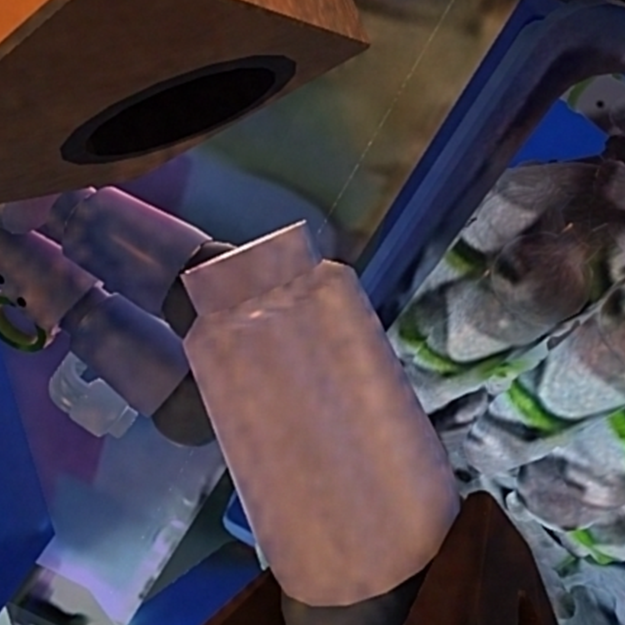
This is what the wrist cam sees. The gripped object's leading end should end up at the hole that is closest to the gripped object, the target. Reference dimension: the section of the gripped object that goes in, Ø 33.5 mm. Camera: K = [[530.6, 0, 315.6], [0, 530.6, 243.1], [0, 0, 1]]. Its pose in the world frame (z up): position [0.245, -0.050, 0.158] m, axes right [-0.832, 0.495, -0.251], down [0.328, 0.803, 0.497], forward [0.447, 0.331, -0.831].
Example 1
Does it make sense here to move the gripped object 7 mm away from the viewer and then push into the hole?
Yes. It's already straight, so go ahead.

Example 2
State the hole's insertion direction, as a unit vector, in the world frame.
[0.00, -0.95, -0.30]

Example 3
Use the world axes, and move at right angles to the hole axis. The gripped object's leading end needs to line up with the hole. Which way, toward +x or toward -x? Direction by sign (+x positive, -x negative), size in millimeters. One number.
4

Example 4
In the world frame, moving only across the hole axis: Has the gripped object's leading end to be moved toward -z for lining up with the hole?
yes

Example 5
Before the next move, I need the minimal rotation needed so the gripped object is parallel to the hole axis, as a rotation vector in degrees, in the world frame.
[0, 0, 0]
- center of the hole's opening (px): (184, 115)
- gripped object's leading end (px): (244, 247)
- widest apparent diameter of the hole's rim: 203 px
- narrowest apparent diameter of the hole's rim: 52 px
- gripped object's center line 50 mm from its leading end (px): (362, 518)
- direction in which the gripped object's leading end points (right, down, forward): [-0.39, -0.92, -0.07]
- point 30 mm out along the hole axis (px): (255, 274)
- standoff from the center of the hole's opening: 25 mm
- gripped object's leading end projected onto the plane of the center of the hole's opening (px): (181, 105)
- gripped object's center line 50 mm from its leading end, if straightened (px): (364, 518)
